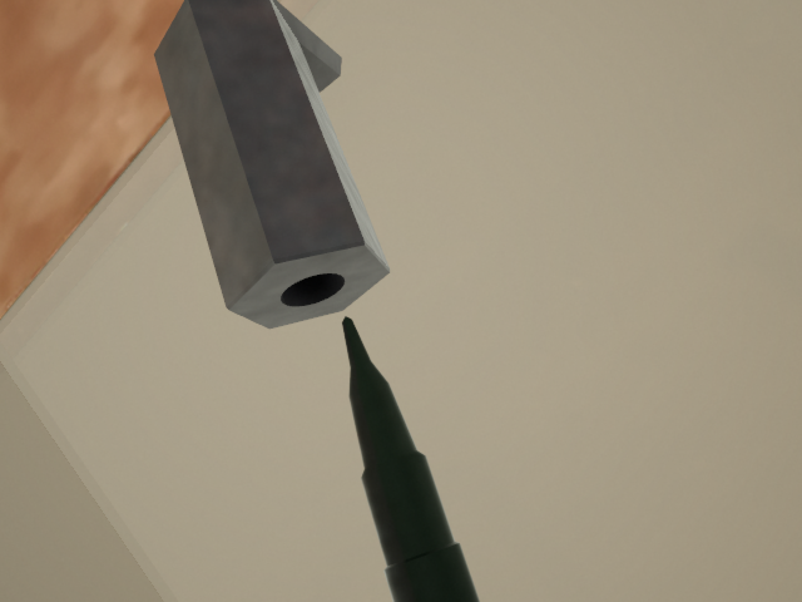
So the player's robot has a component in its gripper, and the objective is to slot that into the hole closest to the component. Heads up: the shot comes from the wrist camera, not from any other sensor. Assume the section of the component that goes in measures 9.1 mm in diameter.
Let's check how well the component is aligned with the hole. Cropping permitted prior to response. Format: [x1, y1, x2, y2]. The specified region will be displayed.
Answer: [120, 160, 500, 540]
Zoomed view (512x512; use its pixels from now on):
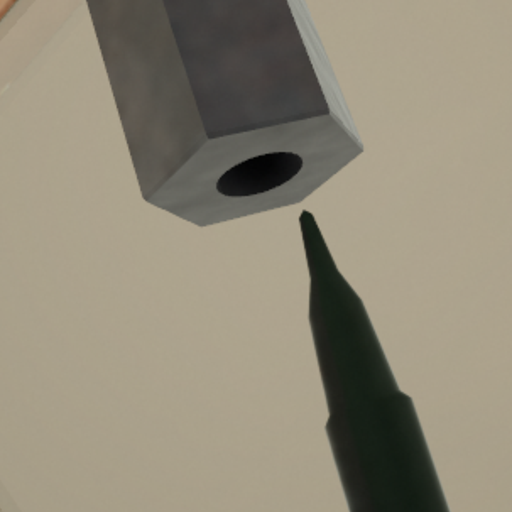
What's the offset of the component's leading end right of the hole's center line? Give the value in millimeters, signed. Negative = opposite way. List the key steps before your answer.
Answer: Leading end at [303, 208], hole at [260, 175]
Gap along the axis ≈ 6.6 mm
Pushed straight in, it lands at [284, 157]
Its miss has a component of 29.2 px right
Scale that way ≈ 8.87 px/mm
Offset = 29.2 / 8.87 = 3.3 mm
Answer: 3.3
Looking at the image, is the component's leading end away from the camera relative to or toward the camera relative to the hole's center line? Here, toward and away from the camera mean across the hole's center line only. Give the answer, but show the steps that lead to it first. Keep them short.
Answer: Leading end at [303, 208], hole at [260, 175]
Gap along the axis ≈ 6.6 mm
Pushed straight in, it lands at [284, 157]
Its miss has a component of 8.9 px toward the camera
Scale that way ≈ 3.6 px/mm
Offset = 8.9 / 3.6 = 2.5 mm
Answer: Toward
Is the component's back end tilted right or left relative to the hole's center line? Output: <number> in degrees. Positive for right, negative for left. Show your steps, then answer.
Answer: Leading end at [303, 208]
30 mm back along its center line: [391, 485]
If it were straight, that would be at [401, 481]
The difference has a component of 11.2 px left
At about 10.43 px/mm, that's 11.2 / 10.43 = 1.1 mm
Its back end leans asin(1.1 / 30) = 2° that way, so its leading end points right
Answer: -2
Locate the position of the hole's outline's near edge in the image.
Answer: [253, 157]
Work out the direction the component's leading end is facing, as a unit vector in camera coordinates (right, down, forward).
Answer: [-0.32, -0.87, 0.37]
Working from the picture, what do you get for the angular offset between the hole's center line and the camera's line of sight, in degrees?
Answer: 66°
